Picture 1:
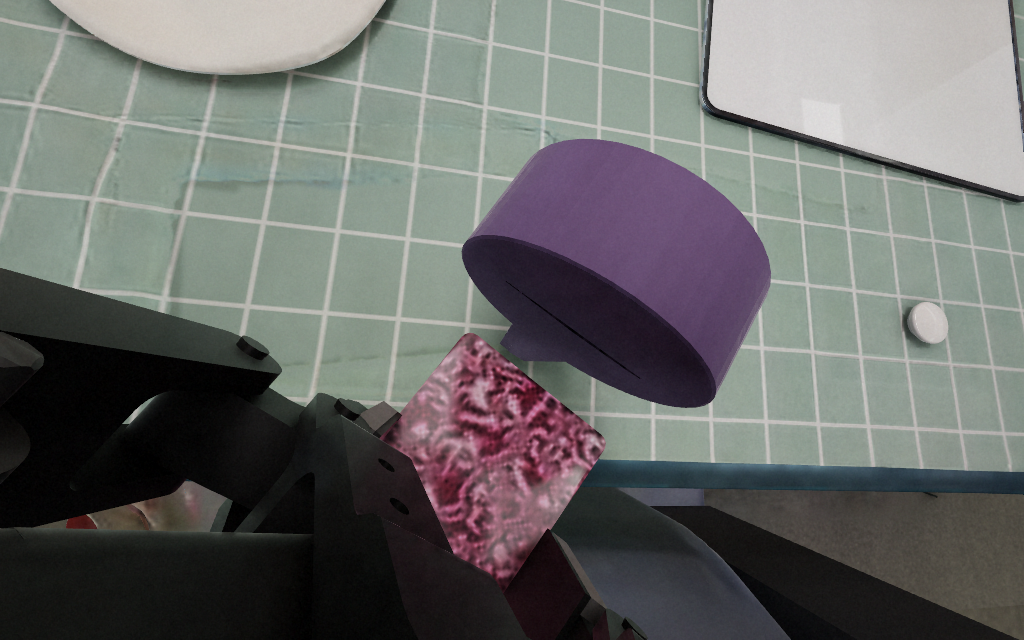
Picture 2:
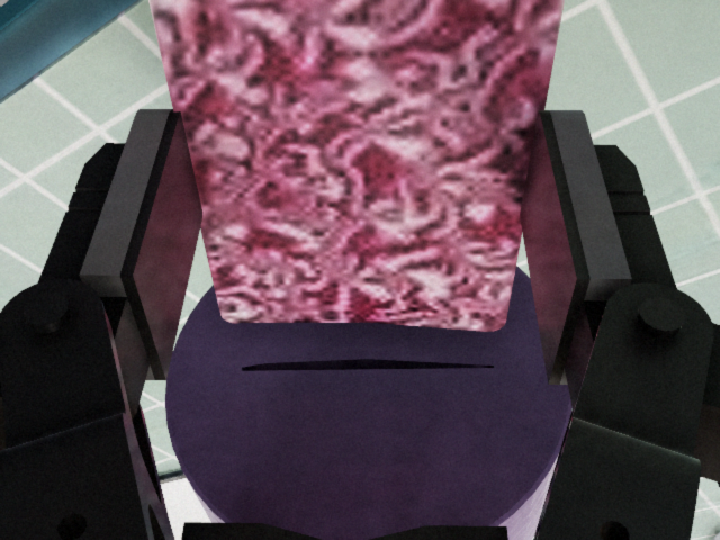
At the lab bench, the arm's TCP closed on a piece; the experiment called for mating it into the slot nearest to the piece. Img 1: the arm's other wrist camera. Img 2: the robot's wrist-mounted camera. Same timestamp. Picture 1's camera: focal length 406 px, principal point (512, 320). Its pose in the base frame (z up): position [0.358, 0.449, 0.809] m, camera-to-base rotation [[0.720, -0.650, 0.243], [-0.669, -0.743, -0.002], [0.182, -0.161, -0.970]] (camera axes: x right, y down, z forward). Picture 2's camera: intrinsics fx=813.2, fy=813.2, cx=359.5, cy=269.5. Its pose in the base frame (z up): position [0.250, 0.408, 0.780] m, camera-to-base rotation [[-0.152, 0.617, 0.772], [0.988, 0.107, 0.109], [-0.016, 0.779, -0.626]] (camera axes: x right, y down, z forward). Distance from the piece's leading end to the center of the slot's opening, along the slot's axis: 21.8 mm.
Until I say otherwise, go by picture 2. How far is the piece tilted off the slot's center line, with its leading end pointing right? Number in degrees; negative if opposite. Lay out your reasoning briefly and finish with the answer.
Leading end at (362, 325)
50 mm back along its center line: (359, 121)
If it were straight, that would be at (339, 136)
The difference has a component of 21.8 px right
At about 6.54 px/mm, that's 21.8 / 6.54 = 3.3 mm
Its rear end leans asin(3.3 / 50) = 4° that way, so its leading end points left
So: -4

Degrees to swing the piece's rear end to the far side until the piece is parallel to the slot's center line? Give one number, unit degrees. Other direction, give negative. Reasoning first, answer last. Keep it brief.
If it were straight, the piece would be seen about 35° from end-on
It's seen about 39° from end-on
Its rear end leans 39 - 35 = 4° to the far side, so its leading end points to the near side
So: -4

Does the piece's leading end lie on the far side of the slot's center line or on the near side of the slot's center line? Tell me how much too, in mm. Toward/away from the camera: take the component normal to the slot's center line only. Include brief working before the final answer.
Picture 2: leading end at (362, 325), slot at (366, 364)
Picture 1: leading end at (539, 385), slot at (573, 331)
Let g be the gap along the axis, d the offset away from picture 2's camera, and s the offset to the right in picture 2
s ≈ 0.3 mm
In picture 2 it looks 7.8 mm out along the axis: 0.54 g + 0.84 d = 7.8
In picture 1 it looks 19.5 mm out along the axis: 0.96 g + 0.29 d - 0.03 s = 19.5
Solving: g = 21.7 mm, d = -4.7 mm
So: near side, 4.7 mm
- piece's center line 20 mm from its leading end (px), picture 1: (499, 438)
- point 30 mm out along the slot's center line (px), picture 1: (524, 408)
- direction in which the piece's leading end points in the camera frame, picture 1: [0.61, -0.77, 0.17]
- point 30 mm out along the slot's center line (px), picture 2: (355, 281)
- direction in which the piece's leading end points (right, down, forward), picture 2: [0.01, 0.68, 0.73]
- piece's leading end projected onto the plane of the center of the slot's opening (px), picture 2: (370, 381)
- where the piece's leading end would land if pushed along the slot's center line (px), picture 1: (576, 327)
